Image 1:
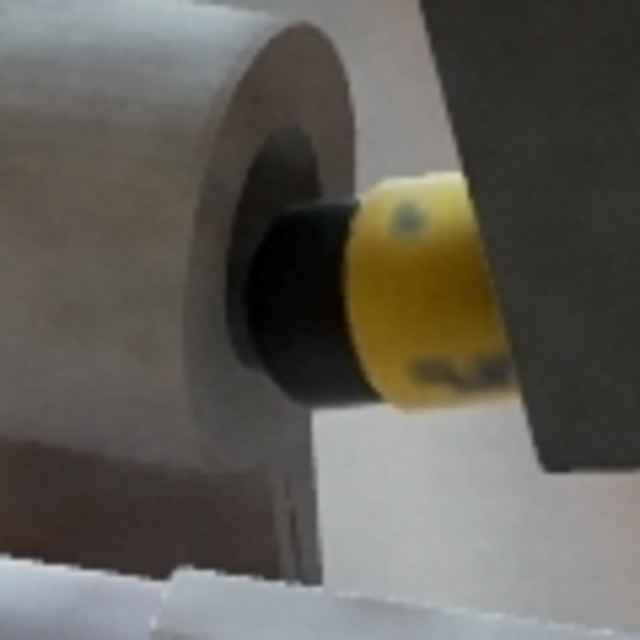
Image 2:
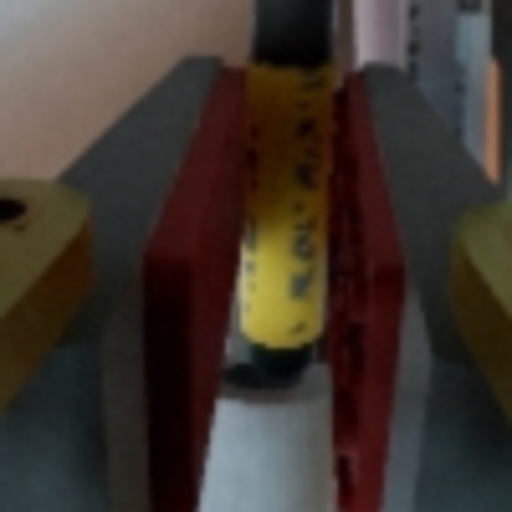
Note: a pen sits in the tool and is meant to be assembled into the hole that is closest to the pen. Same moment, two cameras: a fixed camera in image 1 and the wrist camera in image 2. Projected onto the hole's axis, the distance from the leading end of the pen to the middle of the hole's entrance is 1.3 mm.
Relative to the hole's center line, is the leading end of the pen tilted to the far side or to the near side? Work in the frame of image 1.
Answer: far side
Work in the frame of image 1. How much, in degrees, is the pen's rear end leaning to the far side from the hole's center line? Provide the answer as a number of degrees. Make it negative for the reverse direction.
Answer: -8
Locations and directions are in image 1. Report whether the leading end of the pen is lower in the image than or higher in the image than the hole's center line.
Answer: lower
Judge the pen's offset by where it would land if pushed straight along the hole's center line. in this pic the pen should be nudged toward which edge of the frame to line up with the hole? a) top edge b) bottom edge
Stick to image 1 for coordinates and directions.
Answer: a
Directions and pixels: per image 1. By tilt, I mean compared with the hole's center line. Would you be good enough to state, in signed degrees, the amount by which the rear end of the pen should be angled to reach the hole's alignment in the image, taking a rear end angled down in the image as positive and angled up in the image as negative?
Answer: +14°
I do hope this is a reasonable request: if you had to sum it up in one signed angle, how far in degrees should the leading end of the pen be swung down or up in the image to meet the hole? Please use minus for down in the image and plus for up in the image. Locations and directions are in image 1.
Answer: +14°
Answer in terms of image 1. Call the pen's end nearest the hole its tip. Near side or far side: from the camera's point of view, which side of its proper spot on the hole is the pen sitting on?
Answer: Near side
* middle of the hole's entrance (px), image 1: (273, 246)
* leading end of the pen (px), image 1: (283, 310)
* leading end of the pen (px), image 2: (280, 362)
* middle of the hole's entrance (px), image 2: (261, 376)
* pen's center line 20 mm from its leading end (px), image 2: (285, 223)
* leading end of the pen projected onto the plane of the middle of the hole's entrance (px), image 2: (279, 372)
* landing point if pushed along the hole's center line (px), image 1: (254, 306)
